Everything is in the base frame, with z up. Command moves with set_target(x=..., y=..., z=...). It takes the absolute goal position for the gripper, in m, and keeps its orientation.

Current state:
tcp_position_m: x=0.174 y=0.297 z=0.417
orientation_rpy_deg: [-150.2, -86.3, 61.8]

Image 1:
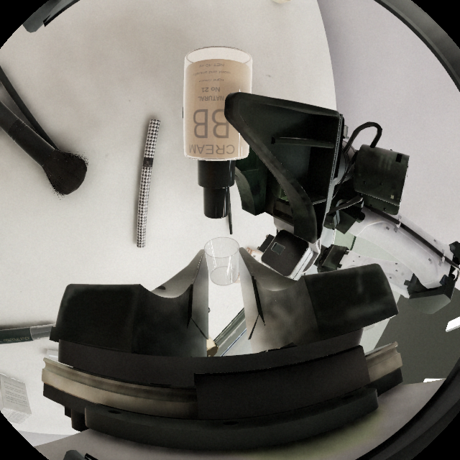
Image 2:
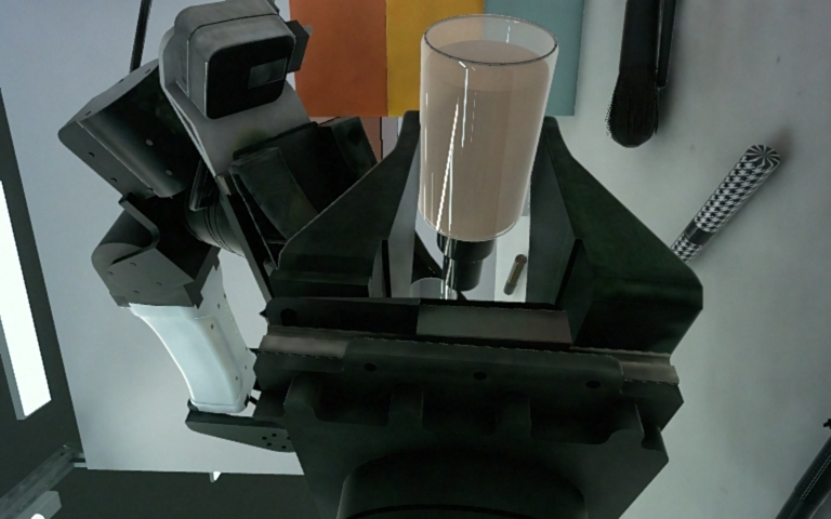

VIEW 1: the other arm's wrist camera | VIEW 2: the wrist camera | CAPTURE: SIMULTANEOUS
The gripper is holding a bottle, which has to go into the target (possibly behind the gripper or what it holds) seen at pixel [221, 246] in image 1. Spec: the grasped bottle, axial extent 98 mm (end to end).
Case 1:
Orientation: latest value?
[-150.2, -86.3, 61.8]
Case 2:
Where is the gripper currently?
x=0.174 y=0.297 z=0.417
